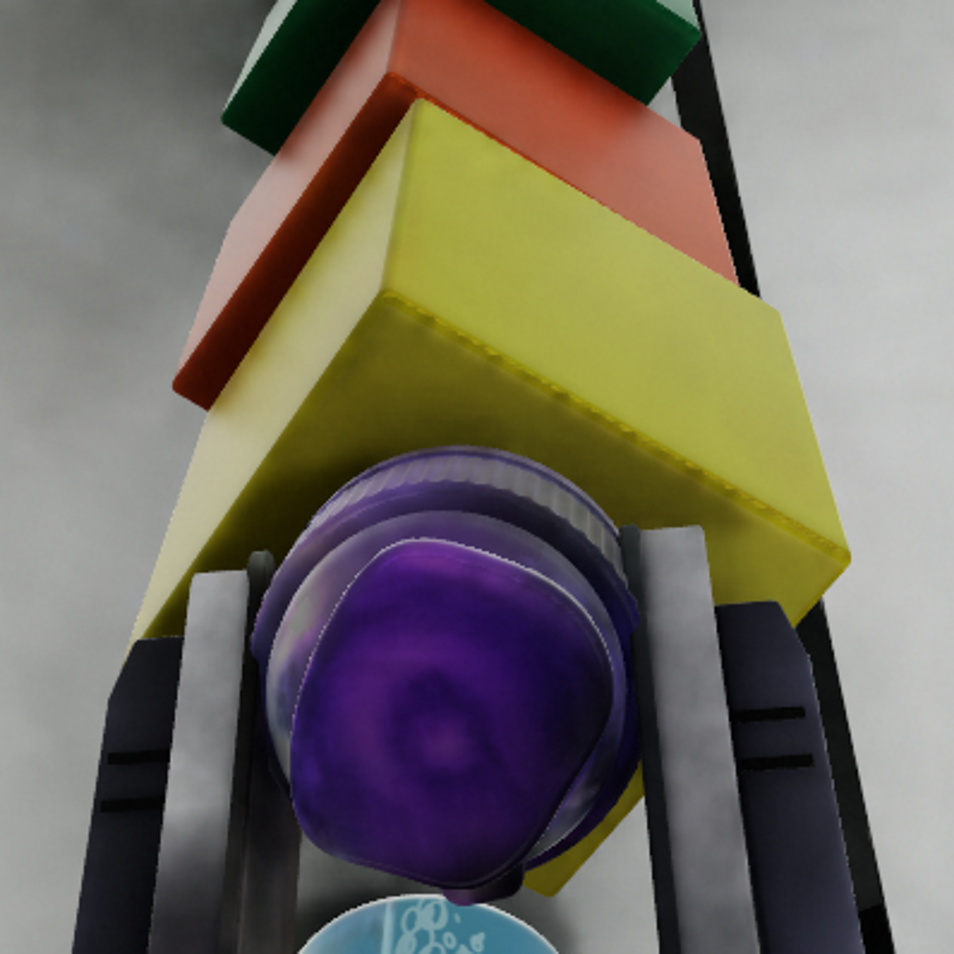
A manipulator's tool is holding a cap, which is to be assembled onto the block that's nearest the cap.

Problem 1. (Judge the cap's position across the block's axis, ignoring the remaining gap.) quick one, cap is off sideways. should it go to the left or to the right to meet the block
to the right

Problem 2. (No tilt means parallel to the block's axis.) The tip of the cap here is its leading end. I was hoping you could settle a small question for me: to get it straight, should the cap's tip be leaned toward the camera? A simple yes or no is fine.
Yes

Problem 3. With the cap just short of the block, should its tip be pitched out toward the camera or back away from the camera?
Out toward the camera

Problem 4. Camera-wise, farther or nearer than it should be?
Nearer

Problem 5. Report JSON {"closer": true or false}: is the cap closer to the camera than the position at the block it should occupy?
{"closer": true}

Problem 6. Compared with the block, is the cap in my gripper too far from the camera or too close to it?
It's too close to the camera.

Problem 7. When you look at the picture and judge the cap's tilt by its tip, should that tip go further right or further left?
The tip should go further left.
